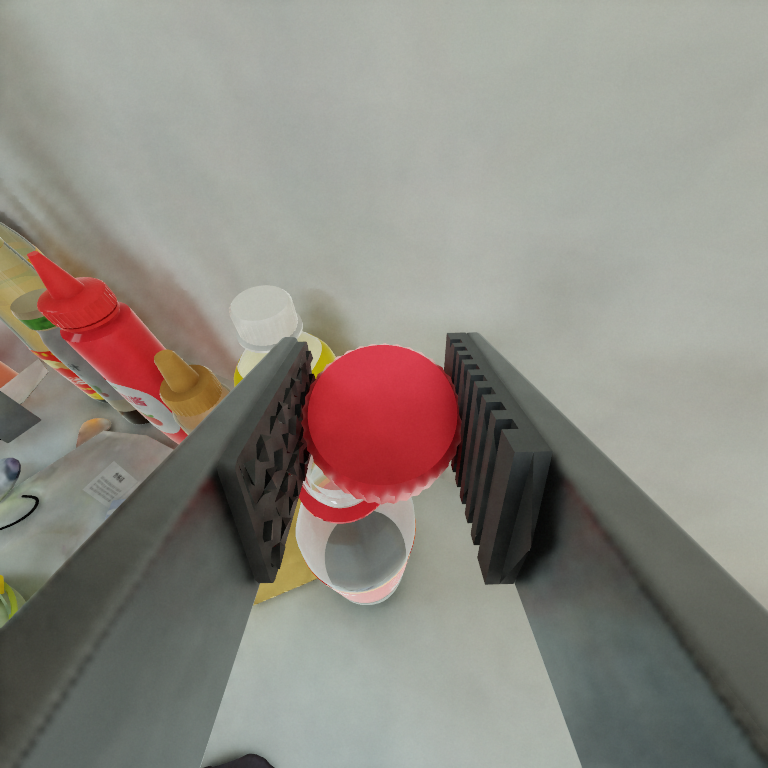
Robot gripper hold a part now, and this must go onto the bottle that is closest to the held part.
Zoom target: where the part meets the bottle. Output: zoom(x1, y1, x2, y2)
zoom(230, 320, 570, 660)
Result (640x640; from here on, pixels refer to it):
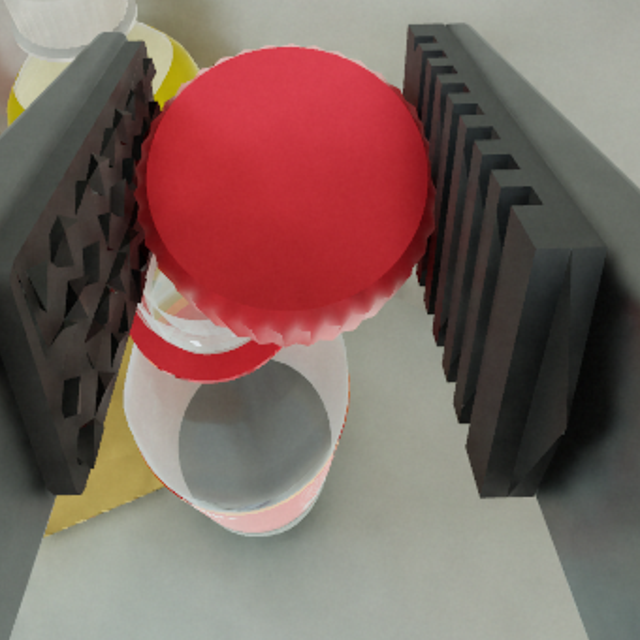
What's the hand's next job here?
Tilt the part's top 3° right and 11° farther from the camera, pivoting on its lower end. Move the part 12.2 mm left and 8.4 mm farther from the camera. Then guide it straight on.
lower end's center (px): (289, 214)
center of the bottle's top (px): (204, 250)
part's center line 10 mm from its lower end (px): (287, 187)
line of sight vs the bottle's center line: 26°
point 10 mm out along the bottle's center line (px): (195, 220)
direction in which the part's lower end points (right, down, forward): [0.01, 0.44, 0.90]
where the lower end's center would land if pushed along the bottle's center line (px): (289, 286)
